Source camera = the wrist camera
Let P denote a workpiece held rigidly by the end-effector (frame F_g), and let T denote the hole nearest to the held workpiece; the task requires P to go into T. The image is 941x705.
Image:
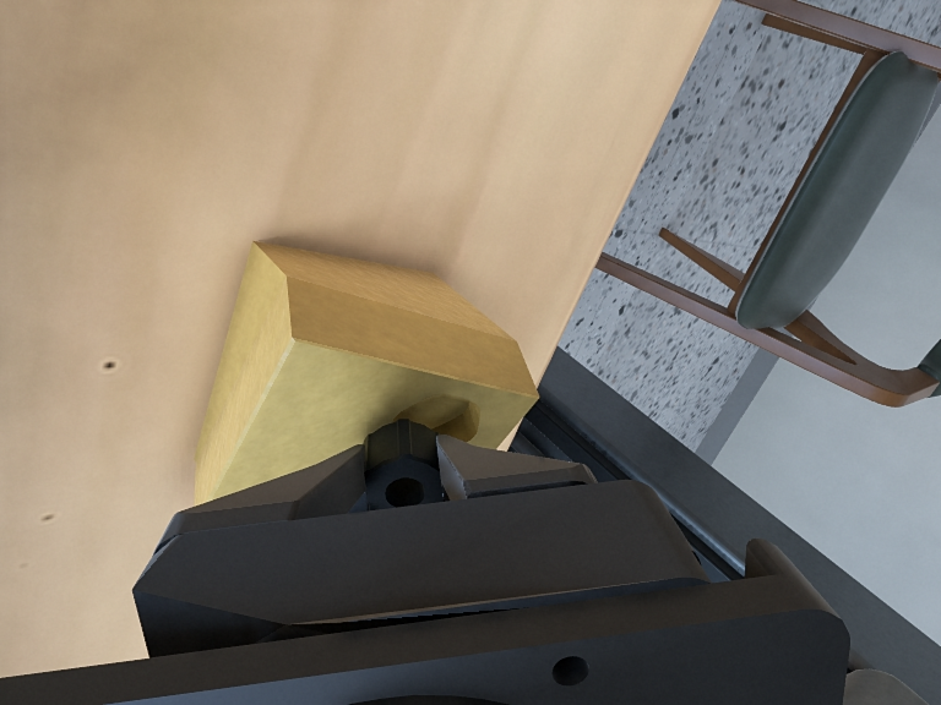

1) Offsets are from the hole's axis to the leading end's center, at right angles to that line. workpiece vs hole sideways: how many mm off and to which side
9.5 mm, left

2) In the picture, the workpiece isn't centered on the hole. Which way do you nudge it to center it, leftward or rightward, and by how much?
Rightward, 9.5 mm

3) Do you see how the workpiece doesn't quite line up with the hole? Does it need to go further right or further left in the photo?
It needs to go further right.

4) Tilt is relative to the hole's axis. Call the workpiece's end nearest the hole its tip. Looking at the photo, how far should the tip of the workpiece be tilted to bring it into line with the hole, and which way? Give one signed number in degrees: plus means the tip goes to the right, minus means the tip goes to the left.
-5.3°

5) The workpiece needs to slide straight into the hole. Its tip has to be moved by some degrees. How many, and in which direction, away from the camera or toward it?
16.0 degrees, toward the camera.
